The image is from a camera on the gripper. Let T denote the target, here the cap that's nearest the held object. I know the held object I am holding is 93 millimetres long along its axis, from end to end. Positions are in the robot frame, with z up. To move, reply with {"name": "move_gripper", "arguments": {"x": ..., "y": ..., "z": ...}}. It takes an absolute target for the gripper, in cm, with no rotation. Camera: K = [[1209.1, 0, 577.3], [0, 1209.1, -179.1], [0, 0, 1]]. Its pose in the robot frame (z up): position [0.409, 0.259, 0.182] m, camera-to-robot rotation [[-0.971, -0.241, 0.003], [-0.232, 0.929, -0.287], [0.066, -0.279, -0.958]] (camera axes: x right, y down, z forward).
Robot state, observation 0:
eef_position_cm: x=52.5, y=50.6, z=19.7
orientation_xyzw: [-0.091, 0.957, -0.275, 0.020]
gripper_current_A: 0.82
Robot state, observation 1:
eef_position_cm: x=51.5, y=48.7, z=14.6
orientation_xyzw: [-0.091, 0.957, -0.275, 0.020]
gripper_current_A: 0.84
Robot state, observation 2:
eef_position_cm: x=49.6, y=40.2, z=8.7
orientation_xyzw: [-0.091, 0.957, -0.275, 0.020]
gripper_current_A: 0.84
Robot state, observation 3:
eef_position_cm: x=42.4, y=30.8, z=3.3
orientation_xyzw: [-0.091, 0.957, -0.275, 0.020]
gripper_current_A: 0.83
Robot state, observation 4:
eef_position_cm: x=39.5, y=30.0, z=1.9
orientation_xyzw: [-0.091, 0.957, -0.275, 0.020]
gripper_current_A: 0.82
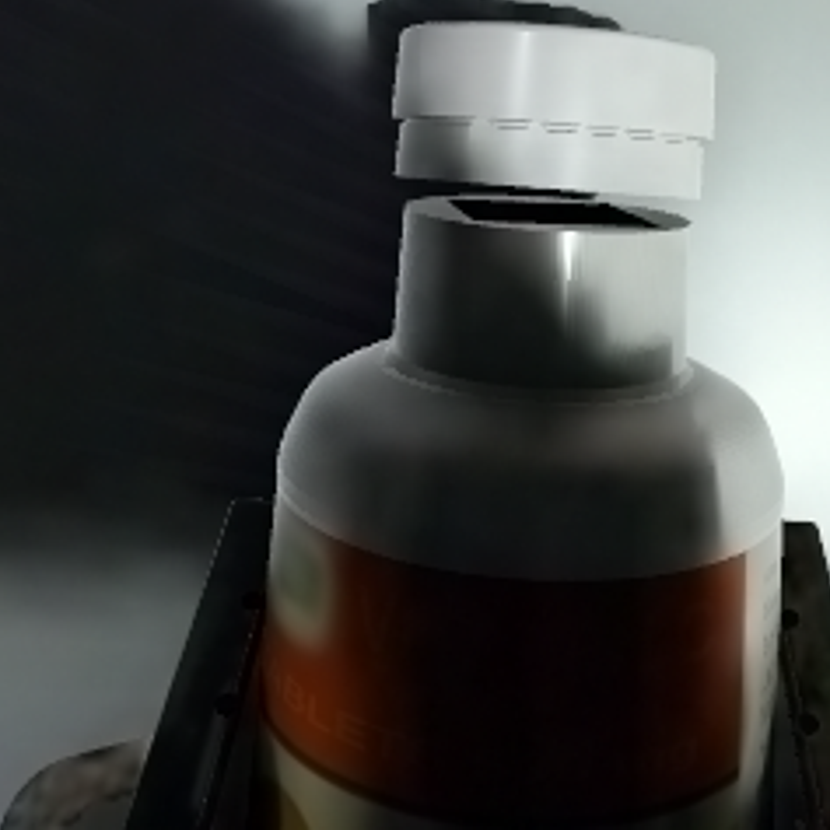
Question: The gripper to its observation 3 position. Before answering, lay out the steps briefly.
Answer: Now at x=39.5, y=30.0, z=1.9
Move by x=2.9, y=0.8, z=1.4
x: 39.5 + 2.9 = 42.4
y: 30.0 + 0.8 = 30.8
z: 1.9 + 1.4 = 3.3
Answer: {"name": "move_gripper", "arguments": {"x": 42.4, "y": 30.8, "z": 3.3}}
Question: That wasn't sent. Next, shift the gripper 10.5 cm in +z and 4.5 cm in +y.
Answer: {"name": "move_gripper", "arguments": {"x": 39.5, "y": 34.5, "z": 12.4}}
